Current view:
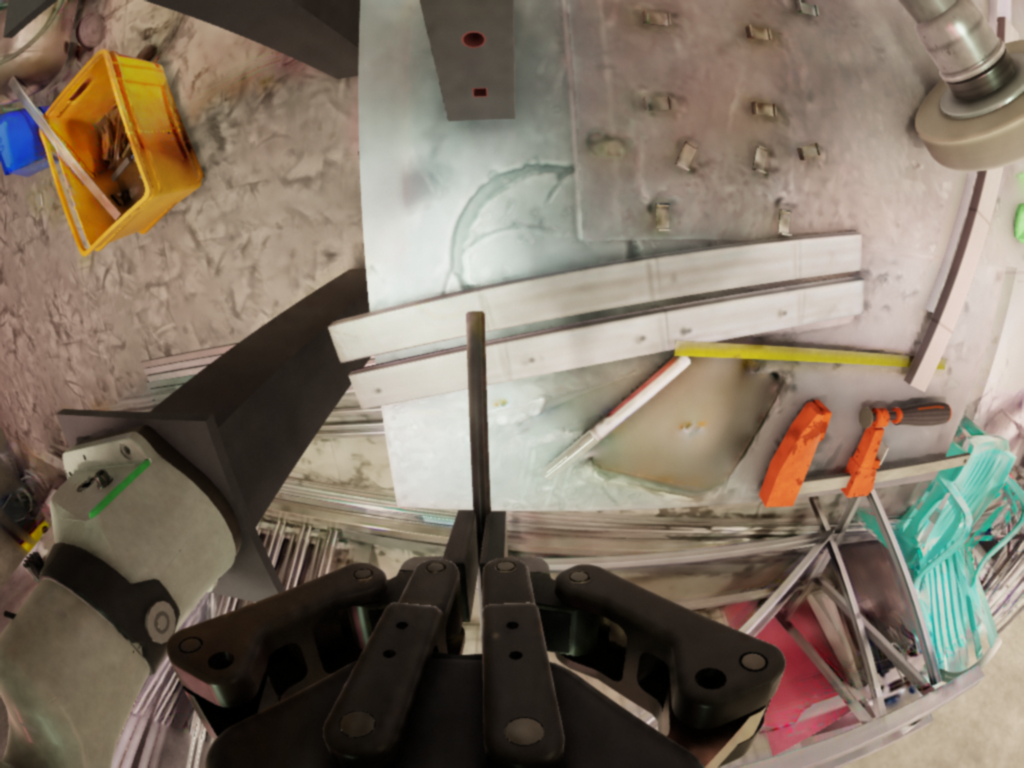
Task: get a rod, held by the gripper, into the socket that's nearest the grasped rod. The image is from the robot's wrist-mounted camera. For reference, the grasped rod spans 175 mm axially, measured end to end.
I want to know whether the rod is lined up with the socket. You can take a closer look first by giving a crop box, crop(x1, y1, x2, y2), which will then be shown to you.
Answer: crop(230, 0, 760, 530)
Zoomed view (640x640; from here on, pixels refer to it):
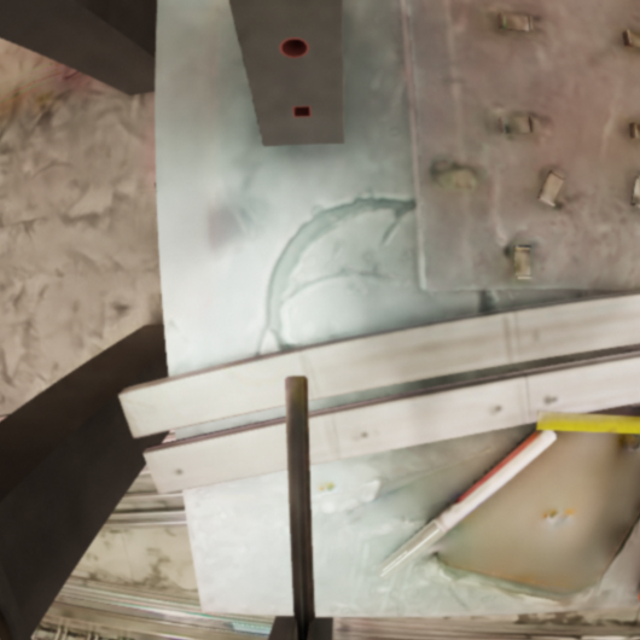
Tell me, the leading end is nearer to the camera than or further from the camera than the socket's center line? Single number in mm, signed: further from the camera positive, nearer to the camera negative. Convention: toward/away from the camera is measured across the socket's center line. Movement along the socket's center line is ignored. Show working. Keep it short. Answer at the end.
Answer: Leading end at (296, 376), socket at (294, 47)
Gap along the axis ≈ 112.2 mm
Pushed straight in, it lands at (302, 63)
Its miss has a component of 15.1 px further from the camera
Scale that way ≈ 1.99 px/mm
Offset = 15.1 / 1.99 = 7.6 mm
So: 7.6
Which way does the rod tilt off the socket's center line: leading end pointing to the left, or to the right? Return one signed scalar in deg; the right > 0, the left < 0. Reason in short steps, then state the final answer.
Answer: Leading end at (296, 376)
50 mm back along its center line: (302, 560)
If it were straight, that would be at (297, 567)
The difference has a component of 5.5 px to the right
At about 3.74 px/mm, that's 5.5 / 3.74 = 1.5 mm
Its rear end leans asin(1.5 / 50) = 2° that way, so its leading end points to the left
So: -2
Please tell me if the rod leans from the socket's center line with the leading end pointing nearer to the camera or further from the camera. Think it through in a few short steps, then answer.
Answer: If it were straight, the rod would be seen about 77° from end-on
It's seen about 88° from end-on
Its rear end leans 88 - 77 = 11° further from the camera, so its leading end points nearer to the camera
So: Nearer
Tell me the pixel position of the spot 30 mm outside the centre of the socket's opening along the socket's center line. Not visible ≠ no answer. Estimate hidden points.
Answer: (291, 111)
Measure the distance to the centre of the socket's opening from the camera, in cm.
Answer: 19.9 cm
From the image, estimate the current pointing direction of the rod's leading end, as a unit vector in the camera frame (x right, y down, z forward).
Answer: [-0.02, -0.99, -0.12]
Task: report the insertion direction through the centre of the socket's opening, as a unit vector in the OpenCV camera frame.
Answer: [-0.01, -1.00, 0.07]
